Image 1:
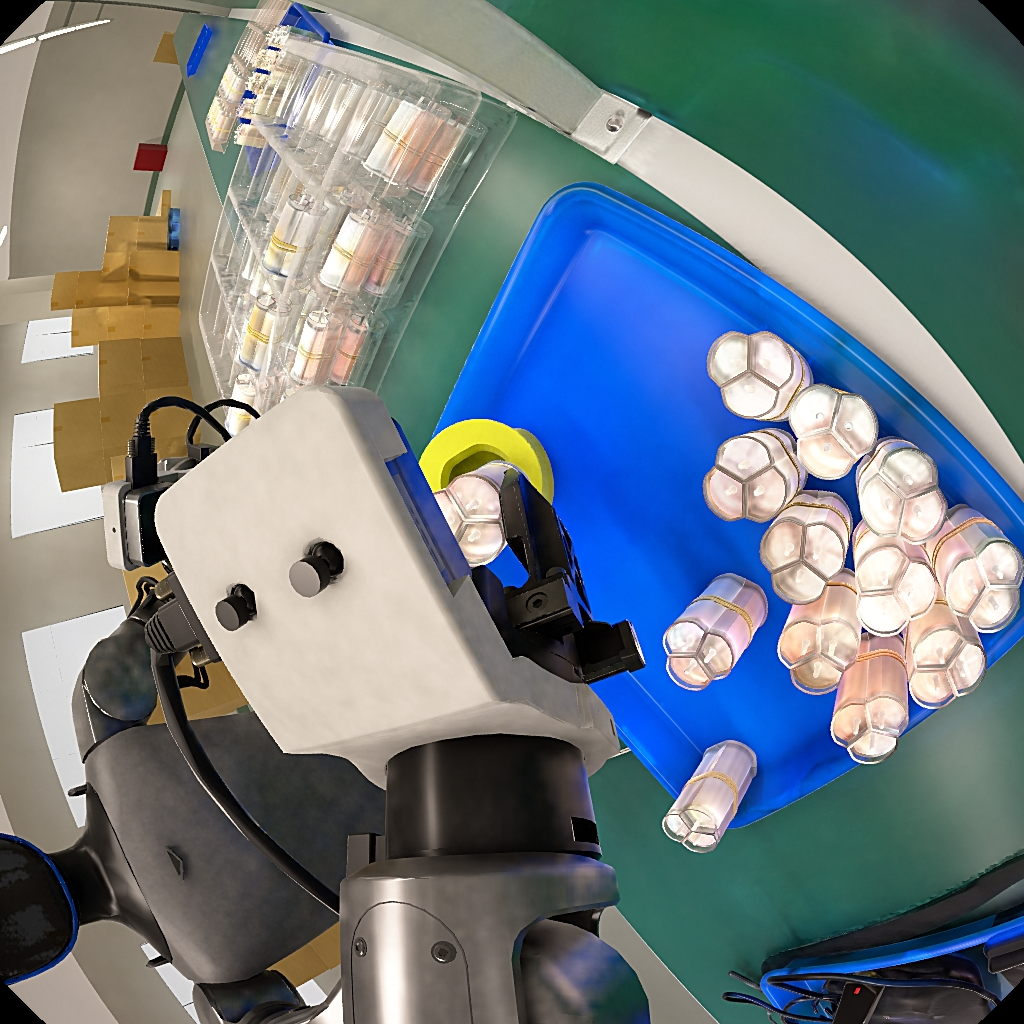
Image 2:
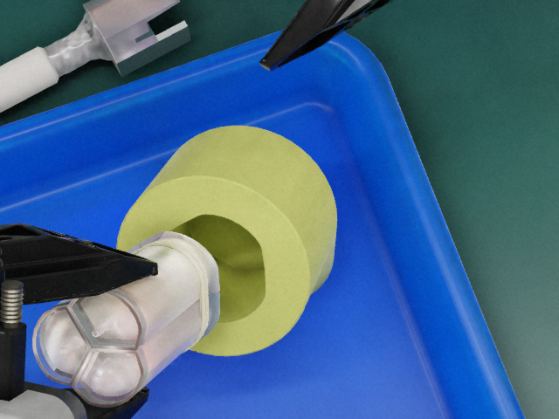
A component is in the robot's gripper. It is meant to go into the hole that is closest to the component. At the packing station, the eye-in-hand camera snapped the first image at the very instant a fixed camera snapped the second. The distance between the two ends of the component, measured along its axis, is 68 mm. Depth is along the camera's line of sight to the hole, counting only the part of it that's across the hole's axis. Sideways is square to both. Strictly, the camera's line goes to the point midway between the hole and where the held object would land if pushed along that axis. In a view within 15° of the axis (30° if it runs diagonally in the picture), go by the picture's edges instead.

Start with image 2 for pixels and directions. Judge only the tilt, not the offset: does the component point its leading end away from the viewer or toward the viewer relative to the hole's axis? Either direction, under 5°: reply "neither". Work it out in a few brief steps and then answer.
Leading end at (168, 289)
50 mm back along its center line: (110, 333)
If it were straight, that would be at (115, 368)
The difference has a component of 23.9 px toward the viewer
At about 2.81 px/mm, that's 23.9 / 2.81 = 8.5 mm
Its back end leans asin(8.5 / 50) = 10° that way, so its leading end points away from the viewer
So: Away
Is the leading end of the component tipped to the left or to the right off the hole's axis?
Right
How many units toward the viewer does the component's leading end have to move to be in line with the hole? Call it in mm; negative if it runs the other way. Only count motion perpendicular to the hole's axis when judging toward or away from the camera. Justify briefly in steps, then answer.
Leading end at (168, 289), hole at (211, 269)
Gap along the axis ≈ 8.5 mm
Pushed straight in, it lands at (175, 277)
Its miss has a component of 25.4 px away from the viewer
Scale that way ≈ 2.6 px/mm
Offset = 25.4 / 2.6 = 9.8 mm
So: 9.8
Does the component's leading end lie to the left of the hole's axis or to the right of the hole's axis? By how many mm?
8.3 mm left
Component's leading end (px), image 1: (496, 499)
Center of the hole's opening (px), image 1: (478, 481)
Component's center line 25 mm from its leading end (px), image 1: (485, 506)
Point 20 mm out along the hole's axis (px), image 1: (476, 480)
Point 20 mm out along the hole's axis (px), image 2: (193, 298)
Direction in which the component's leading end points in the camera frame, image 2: [0.26, -0.20, 0.95]
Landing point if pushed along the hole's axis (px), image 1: (496, 499)
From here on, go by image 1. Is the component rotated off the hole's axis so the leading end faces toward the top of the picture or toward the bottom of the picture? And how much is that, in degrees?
7° up
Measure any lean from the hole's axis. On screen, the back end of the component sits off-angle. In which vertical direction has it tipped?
Down
